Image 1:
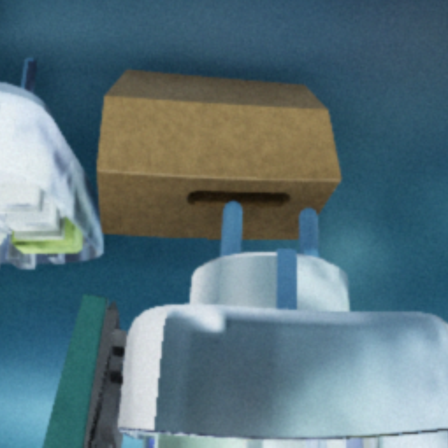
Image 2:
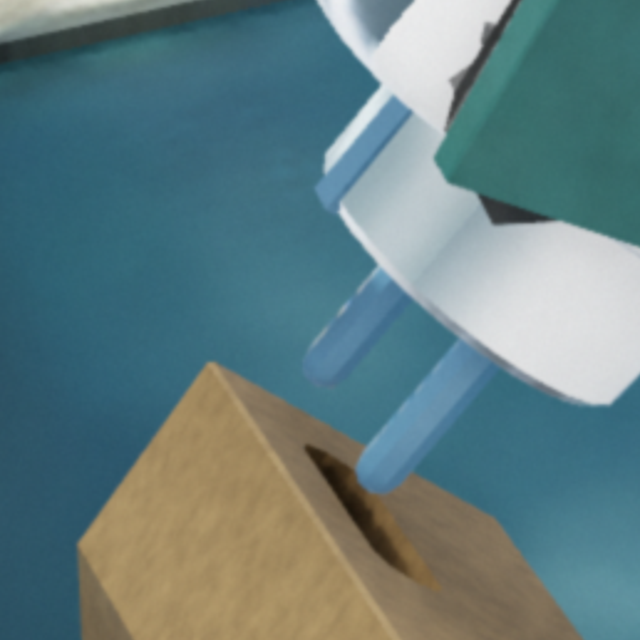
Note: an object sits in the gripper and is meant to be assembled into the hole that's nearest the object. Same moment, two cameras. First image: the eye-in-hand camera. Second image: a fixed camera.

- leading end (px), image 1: (271, 206)
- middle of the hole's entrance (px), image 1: (239, 199)
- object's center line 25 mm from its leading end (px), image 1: (269, 301)
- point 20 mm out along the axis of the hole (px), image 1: (244, 271)
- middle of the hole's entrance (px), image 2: (371, 516)
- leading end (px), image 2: (339, 432)
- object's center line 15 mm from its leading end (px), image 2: (438, 316)
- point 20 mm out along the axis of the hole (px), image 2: (494, 348)
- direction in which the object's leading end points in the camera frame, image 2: [-0.63, 0.74, 0.22]
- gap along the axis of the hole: 3.9 mm
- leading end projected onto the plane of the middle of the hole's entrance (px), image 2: (315, 465)
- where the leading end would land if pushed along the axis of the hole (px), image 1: (269, 192)

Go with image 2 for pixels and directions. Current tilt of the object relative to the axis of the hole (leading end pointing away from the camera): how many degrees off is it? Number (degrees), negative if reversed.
4

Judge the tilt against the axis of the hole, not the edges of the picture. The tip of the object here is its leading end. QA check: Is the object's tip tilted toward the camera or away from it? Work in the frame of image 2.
The tip is tilted 4° away from the camera.

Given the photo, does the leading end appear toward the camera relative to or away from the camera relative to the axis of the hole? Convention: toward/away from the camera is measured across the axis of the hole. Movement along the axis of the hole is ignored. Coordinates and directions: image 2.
away

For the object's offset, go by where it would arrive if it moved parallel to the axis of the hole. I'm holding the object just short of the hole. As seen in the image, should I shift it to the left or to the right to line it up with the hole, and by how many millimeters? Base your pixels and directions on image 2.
To the right, 7.2 mm

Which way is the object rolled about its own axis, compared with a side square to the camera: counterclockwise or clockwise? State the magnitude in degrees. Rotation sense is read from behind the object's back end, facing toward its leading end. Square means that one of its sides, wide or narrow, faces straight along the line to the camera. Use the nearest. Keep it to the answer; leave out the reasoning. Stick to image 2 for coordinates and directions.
counterclockwise, 33°

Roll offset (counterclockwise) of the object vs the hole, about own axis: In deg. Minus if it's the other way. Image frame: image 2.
2

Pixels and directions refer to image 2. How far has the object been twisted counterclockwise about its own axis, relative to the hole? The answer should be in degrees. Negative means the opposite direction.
2

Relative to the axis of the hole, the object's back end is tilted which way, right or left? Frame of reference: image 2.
right

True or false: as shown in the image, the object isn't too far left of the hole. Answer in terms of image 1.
True

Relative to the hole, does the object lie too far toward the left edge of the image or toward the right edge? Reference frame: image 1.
It lies too far toward the right edge.

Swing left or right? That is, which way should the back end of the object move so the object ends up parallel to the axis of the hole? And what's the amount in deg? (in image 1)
right, 6°
